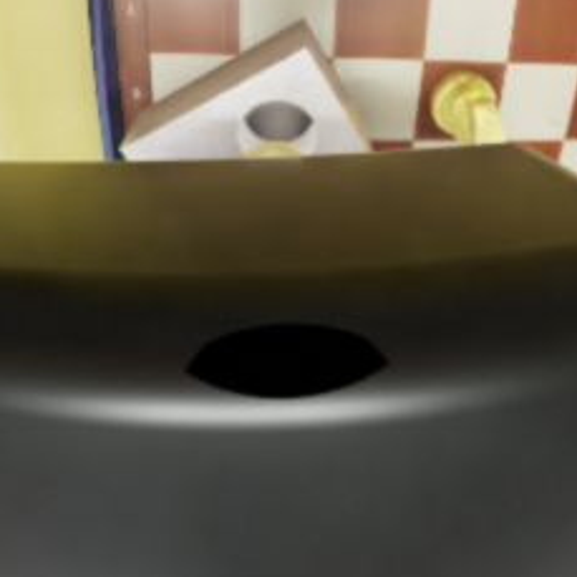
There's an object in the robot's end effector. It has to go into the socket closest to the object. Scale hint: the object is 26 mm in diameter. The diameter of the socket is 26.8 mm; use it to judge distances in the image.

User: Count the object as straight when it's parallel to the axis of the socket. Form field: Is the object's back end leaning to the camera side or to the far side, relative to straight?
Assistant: The back end leans 12° to the far side.
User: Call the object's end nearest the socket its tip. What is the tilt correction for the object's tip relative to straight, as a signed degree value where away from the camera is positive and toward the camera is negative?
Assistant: +12°
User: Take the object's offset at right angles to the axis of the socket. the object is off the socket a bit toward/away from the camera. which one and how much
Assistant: away, 6 mm
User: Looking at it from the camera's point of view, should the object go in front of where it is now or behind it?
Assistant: front
